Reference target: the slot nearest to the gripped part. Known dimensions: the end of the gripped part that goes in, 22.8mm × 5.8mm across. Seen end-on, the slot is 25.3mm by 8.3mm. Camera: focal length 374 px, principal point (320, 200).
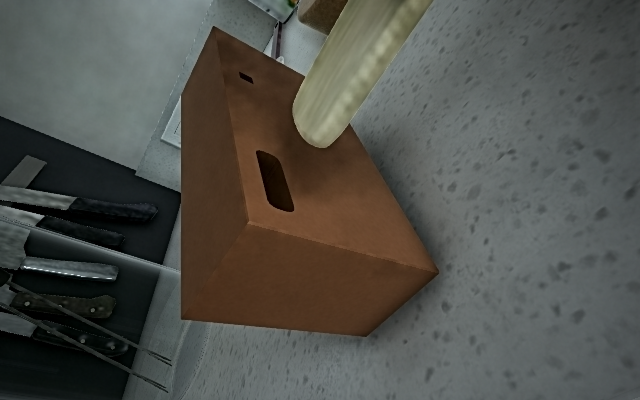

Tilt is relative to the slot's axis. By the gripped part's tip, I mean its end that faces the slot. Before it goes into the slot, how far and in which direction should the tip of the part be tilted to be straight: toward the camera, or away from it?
2° away from the camera

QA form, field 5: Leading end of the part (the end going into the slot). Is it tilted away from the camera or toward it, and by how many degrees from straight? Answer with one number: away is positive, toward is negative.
-2°

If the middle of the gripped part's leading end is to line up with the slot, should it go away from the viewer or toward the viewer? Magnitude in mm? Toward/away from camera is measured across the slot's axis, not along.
0.8 mm away

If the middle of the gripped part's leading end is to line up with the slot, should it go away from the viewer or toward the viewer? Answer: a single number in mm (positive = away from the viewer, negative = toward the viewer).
0.8

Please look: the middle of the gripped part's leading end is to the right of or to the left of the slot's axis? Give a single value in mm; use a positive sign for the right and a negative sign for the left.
-0.3

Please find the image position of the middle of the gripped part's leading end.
(303, 134)

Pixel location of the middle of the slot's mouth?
(274, 179)

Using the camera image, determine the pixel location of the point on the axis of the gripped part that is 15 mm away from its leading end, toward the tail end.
(336, 83)

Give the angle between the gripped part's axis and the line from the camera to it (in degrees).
72

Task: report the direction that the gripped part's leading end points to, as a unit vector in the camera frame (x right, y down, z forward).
[-0.53, 0.73, 0.42]

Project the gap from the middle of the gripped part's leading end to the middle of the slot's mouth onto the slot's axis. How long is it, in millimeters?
16.0 mm

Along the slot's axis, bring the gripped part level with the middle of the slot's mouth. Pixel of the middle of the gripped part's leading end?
(272, 179)

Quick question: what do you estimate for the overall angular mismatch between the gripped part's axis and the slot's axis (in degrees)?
3
